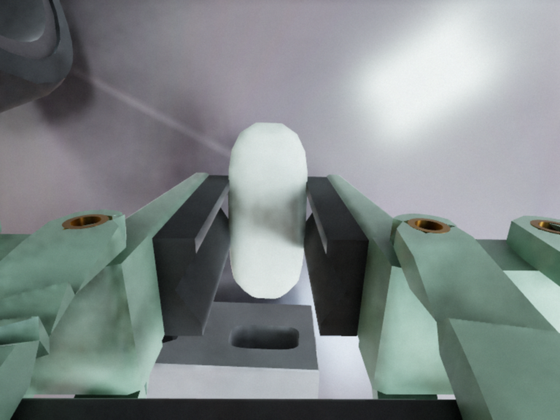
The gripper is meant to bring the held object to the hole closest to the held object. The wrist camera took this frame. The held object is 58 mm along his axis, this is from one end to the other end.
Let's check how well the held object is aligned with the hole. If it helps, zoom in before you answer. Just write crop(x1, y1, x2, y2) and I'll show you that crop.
crop(120, 70, 450, 400)
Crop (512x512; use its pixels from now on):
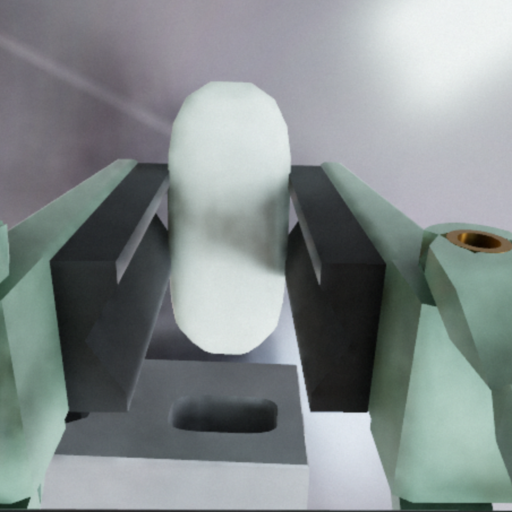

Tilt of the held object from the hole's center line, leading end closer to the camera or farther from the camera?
closer

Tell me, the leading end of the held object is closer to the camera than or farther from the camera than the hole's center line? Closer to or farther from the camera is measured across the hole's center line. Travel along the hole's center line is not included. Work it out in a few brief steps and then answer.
Leading end at (226, 350), hole at (223, 413)
Gap along the axis ≈ 17.8 mm
Pushed straight in, it lands at (226, 418)
Its miss has a component of 5.0 px closer to the camera
Scale that way ≈ 2.8 px/mm
Offset = 5.0 / 2.8 = 1.8 mm
Answer: closer

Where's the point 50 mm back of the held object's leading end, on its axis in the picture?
(230, 124)

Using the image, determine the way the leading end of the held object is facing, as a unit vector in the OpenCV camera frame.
[-0.03, 0.97, 0.23]

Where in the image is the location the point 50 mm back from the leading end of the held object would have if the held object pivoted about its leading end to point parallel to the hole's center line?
(228, 124)
